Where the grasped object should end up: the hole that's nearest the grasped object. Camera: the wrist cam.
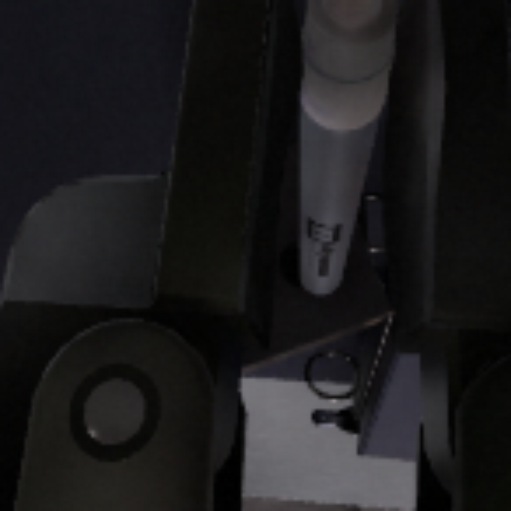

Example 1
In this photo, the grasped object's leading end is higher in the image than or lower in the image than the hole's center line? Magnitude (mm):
lower, 3.0 mm
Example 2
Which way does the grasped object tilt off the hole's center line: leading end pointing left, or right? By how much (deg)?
right, 4.9 deg
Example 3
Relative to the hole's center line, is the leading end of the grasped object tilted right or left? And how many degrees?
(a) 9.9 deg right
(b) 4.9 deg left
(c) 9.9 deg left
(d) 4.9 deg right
d
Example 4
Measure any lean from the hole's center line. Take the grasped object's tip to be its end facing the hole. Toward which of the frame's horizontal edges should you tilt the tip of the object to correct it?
Toward the top edge
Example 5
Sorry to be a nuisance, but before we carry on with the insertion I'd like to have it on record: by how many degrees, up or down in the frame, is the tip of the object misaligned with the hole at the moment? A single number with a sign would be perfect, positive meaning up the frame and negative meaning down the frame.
-2.2°
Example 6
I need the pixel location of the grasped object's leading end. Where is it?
(320,274)
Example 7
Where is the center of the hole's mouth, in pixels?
(304,263)
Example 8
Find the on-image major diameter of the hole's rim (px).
50 px
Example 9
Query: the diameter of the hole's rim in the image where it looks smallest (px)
48 px
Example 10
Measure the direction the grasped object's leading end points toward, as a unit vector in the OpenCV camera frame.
[0.02, 0.41, 0.91]
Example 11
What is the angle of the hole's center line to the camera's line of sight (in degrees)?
12.5 deg
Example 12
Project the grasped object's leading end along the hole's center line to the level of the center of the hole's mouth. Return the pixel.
(320,275)
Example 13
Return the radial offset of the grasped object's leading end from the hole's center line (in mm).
4.9 mm
